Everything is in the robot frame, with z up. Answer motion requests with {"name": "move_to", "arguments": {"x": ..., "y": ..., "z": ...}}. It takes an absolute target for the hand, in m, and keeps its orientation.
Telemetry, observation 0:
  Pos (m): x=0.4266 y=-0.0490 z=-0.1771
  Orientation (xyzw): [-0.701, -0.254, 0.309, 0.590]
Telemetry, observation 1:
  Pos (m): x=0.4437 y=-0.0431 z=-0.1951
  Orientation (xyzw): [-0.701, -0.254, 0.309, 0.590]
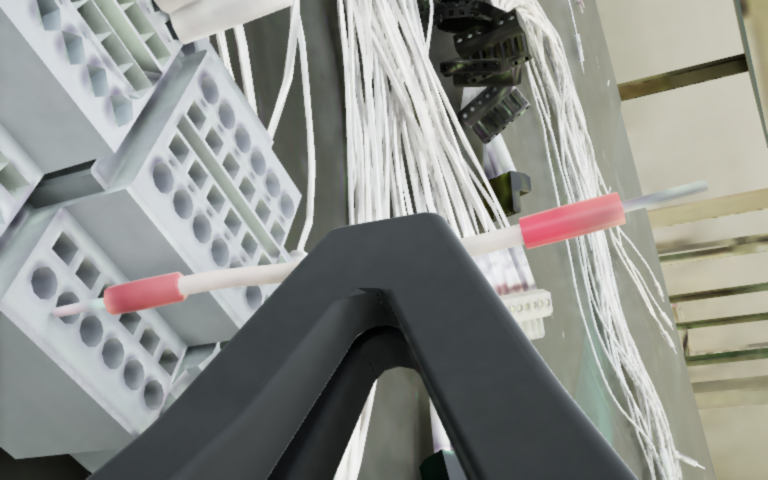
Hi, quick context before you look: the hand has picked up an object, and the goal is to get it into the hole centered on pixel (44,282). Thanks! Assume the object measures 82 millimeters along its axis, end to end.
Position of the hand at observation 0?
x=0.4266 y=-0.0490 z=-0.1771

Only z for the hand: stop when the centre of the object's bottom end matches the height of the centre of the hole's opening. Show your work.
Now at x=0.4437 y=-0.0431 z=-0.1951
Move by x=0.0000 y=0.0000 z=-0.0010
x: 0.4437 + 0.0000 = 0.4437
y: -0.0431 + 0.0000 = -0.0431
z: -0.1951 - 0.0010 = -0.1961
Final answer: {"name": "move_to", "arguments": {"x": 0.4437, "y": -0.0431, "z": -0.1961}}

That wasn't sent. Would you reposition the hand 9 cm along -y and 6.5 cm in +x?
{"name": "move_to", "arguments": {"x": 0.5087, "y": -0.1331, "z": -0.1951}}
